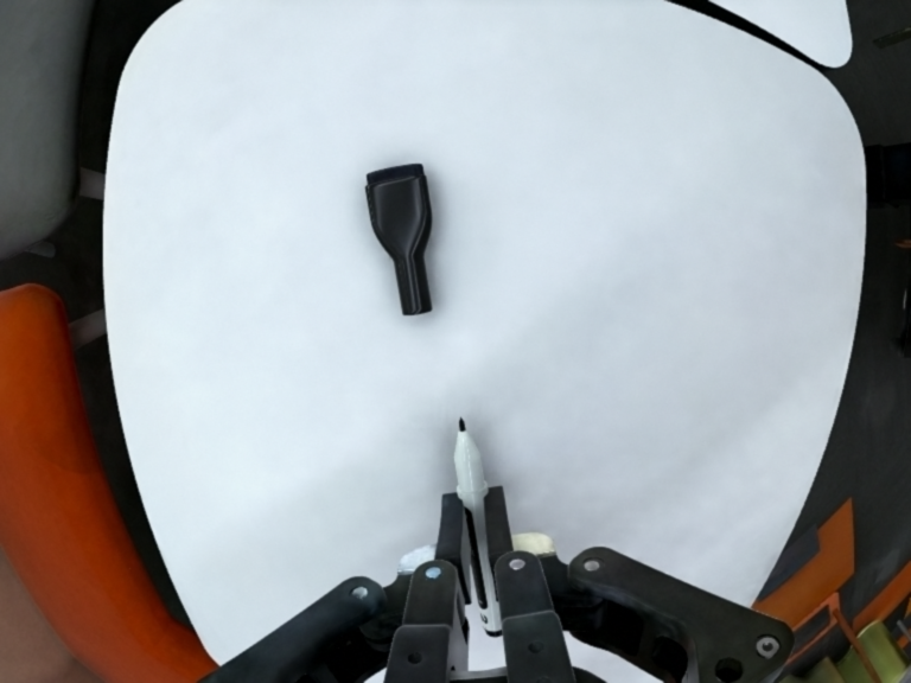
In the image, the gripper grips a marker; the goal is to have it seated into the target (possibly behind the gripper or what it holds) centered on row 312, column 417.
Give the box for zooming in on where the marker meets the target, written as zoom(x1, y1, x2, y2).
zoom(310, 280, 530, 500)
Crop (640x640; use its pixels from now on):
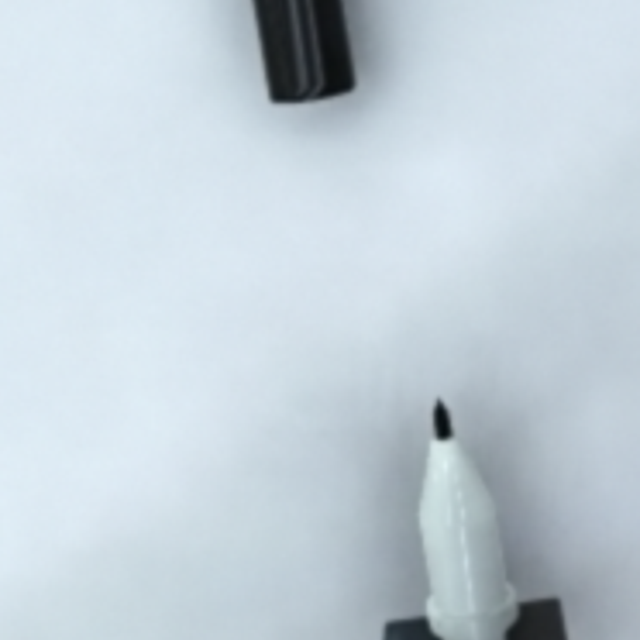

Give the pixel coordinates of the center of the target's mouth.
(313, 95)

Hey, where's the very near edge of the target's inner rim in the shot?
(313, 100)

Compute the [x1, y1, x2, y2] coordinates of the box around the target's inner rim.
[276, 87, 351, 103]

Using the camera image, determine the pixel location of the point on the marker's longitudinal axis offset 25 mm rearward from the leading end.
(470, 593)

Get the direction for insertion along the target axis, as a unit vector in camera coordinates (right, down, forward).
[-0.15, -0.96, -0.22]

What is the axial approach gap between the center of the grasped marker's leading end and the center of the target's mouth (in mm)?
33.8 mm

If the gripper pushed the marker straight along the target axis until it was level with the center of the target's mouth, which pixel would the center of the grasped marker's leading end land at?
(389, 96)

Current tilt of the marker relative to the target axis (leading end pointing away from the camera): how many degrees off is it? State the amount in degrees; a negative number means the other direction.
5

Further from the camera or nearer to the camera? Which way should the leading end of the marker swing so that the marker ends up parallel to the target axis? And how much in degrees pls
nearer, 5°

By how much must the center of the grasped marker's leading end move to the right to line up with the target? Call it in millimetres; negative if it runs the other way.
-8.0

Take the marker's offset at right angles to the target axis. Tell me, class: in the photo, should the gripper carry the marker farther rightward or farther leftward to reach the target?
It should carry it farther leftward.

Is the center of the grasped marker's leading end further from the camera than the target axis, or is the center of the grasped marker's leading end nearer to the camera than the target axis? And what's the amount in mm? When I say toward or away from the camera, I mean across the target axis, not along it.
Hard to tell from this view: probably between 16.0 mm nearer and 3.0 mm nearer. A closer look or another angle would help.
